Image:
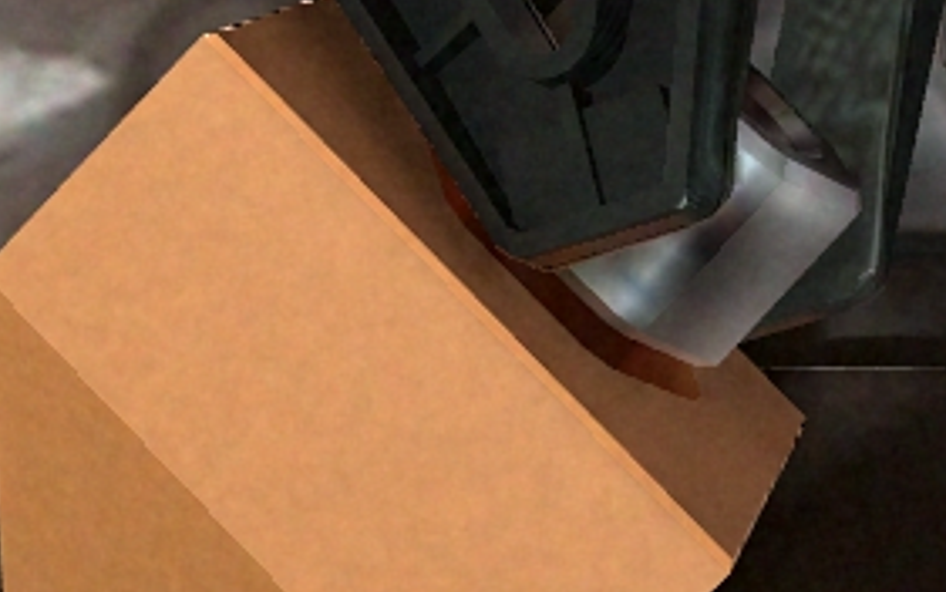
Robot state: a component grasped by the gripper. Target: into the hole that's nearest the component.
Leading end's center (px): x=577, y=252
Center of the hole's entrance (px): x=561, y=259
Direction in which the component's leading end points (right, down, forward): [-0.65, 0.74, 0.17]
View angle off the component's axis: 77 degrees
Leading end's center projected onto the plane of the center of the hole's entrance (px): x=565, y=264
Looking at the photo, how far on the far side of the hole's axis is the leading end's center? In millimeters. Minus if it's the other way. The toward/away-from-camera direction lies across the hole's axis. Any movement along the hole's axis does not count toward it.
0
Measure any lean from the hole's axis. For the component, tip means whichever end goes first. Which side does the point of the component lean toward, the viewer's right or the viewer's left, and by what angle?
The viewer's right, 2°
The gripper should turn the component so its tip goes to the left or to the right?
So the tip goes to the left.
